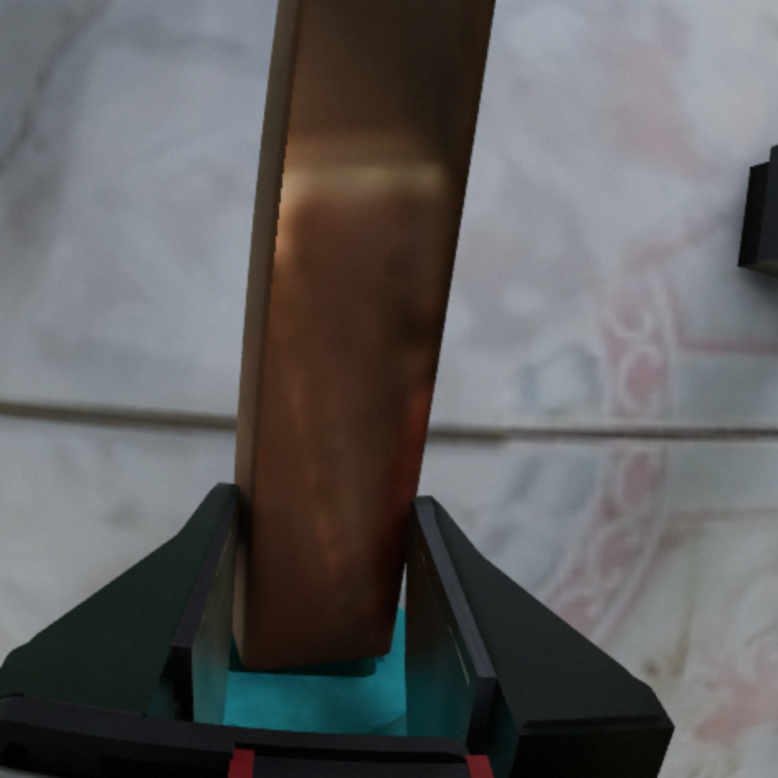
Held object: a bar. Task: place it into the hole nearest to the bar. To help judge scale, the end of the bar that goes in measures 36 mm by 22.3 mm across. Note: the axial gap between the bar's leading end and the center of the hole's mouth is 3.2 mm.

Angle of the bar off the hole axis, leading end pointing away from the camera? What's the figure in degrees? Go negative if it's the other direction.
1
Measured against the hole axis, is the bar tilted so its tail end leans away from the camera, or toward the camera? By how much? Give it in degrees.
toward, 1°
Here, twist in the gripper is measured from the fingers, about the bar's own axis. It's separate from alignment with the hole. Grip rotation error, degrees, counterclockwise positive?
+15°
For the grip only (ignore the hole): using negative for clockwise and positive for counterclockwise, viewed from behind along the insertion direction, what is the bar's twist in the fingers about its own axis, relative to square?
15°
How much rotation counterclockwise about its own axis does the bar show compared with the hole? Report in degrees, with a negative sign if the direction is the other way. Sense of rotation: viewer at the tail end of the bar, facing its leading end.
12
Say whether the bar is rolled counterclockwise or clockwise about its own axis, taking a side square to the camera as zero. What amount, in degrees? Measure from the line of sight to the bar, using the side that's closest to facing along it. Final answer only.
counterclockwise, 18°
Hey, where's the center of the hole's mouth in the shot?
[296, 643]
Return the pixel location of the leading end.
[309, 632]
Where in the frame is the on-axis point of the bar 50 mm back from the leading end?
[328, 452]
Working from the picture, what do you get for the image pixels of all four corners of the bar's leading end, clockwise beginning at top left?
[226, 609], [366, 597], [395, 654], [243, 671]
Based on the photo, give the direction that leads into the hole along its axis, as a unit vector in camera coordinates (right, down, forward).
[-0.14, 0.95, 0.27]
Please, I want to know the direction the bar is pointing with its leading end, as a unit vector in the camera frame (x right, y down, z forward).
[-0.14, 0.95, 0.29]
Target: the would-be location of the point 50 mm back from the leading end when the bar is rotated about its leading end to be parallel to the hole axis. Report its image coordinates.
[327, 450]
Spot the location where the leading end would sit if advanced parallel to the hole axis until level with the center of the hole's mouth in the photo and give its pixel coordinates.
[308, 642]
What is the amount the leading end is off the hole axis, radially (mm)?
2.8 mm
